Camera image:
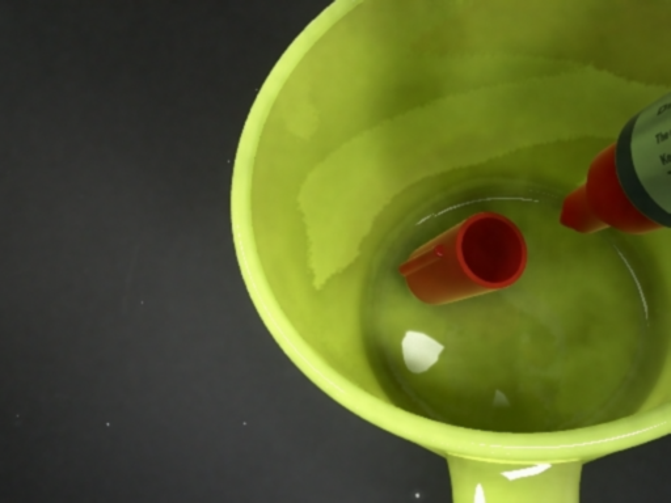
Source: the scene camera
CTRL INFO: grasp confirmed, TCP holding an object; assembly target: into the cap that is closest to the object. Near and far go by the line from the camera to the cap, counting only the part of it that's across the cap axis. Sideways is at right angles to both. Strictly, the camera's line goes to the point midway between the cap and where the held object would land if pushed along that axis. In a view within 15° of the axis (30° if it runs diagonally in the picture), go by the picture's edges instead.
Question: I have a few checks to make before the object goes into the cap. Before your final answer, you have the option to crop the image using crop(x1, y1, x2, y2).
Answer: crop(281, 50, 671, 440)
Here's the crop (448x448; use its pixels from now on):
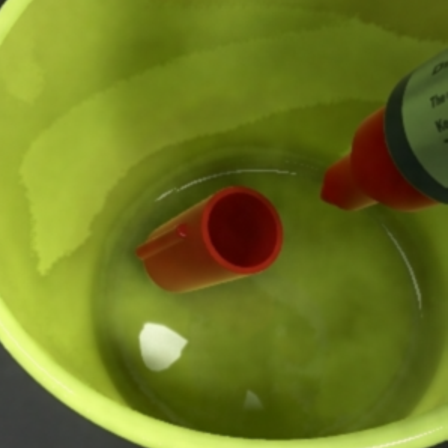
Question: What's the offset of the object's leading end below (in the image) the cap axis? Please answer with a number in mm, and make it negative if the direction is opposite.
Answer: 0.3
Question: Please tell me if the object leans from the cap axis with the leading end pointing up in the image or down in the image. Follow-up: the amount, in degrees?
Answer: 2° down
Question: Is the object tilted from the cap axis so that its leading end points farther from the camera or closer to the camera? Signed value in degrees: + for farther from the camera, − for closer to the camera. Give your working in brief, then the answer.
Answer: Leading end at (323, 197)
20 mm back along its center line: (409, 155)
If it were straight, that would be at (417, 158)
The difference has a component of 5.6 px closer to the camera
At about 6.17 px/mm, that's 5.6 / 6.17 = 0.9 mm
Its tail end leans asin(0.9 / 20) = 3° that way, so its leading end points farther from the camera
So: 3
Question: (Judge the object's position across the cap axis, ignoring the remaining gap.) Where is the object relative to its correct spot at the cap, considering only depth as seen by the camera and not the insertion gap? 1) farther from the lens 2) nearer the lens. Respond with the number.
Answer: 2
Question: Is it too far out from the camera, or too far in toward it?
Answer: Too far in toward the camera, 3.1 mm.
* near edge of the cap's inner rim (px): (211, 242)
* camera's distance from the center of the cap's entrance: 14.3 cm
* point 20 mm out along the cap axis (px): (301, 204)
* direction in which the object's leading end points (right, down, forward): [-0.20, 0.22, 0.95]
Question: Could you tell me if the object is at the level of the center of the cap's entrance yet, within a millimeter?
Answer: no
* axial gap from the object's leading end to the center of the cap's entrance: 30.0 mm
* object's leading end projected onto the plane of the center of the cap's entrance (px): (231, 236)
